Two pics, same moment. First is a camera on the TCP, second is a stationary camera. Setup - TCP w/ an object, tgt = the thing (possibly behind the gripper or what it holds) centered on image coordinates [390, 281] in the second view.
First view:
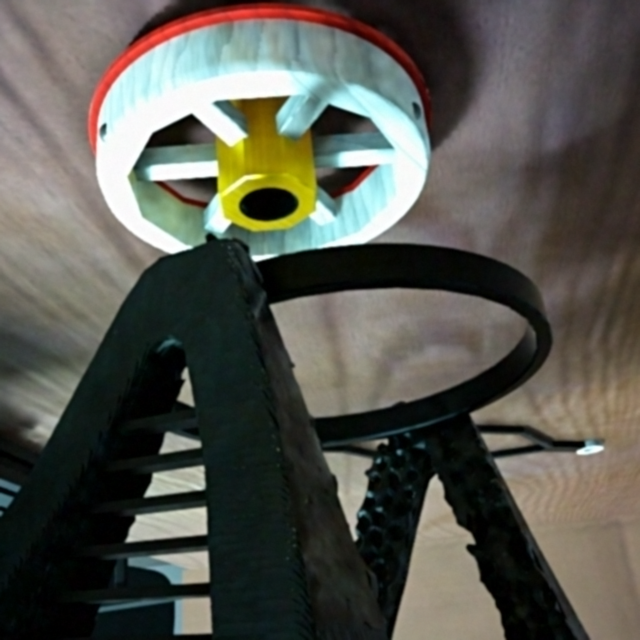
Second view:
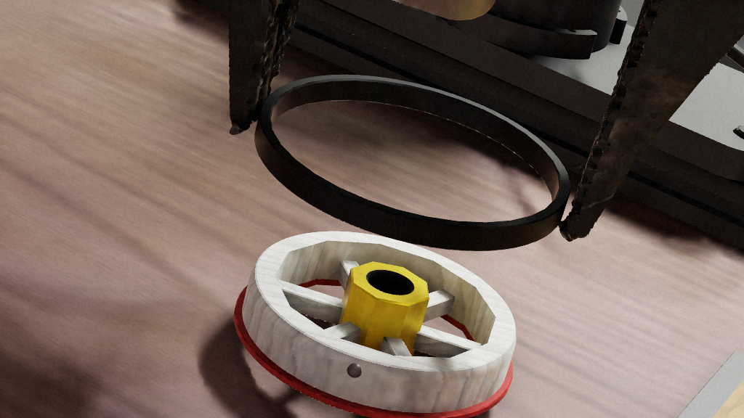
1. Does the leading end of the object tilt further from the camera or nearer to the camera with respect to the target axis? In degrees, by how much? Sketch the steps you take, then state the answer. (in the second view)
If it were straight, the object would be seen about 67° from end-on
It's seen about 65° from end-on
Its tail end leans 67 - 65 = 2° nearer to the camera, so its leading end points further from the camera
Final answer: Further, 2°
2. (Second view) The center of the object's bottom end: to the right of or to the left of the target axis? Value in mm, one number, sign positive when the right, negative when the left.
-2.6
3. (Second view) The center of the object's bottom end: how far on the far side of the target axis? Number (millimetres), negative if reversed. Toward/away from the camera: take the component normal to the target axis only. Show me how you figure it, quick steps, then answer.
The second view: leading end at [409, 169], target at [390, 281]
The first view: leading end at [337, 352], target at [268, 205]
Let g be the gap along the axis, d the offset away from the second view's camera, and s the offset to the right in the second view
s ≈ -2.6 mm
In the second view it looks 25.8 mm out along the axis: 0.89 g + 0.45 d = 25.8
In the first view it looks 10.0 mm across the axis (right is positive): -0.82 d - 0.57 s = 10.0
Solving: g = 34.2 mm, d = -10.4 mm
Final answer: -10.4
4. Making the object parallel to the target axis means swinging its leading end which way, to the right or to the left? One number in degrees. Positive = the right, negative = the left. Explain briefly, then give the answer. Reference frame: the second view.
Leading end at [409, 169]
10 mm back along its center line: [420, 130]
If it were straight, that would be at [420, 129]
The difference has a component of 0.2 px to the right
At about 4.47 px/mm, that's 0.2 / 4.47 = 0.0 mm
Its tail end leans asin(0.0 / 10) = 0° that way
Final answer: 0
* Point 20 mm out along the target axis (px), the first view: [275, 294]
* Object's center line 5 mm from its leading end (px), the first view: [340, 379]
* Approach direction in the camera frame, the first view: [-0.09, -0.90, 0.43]
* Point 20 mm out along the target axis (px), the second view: [410, 208]
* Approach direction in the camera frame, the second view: [-0.24, 0.88, 0.42]
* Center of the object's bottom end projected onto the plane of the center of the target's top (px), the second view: [374, 298]
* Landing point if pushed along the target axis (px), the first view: [318, 190]
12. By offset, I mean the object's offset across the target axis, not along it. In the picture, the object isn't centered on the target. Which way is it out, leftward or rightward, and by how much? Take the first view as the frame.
Rightward, 10.2 mm
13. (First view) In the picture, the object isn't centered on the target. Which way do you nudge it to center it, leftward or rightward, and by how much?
Leftward, 10.2 mm
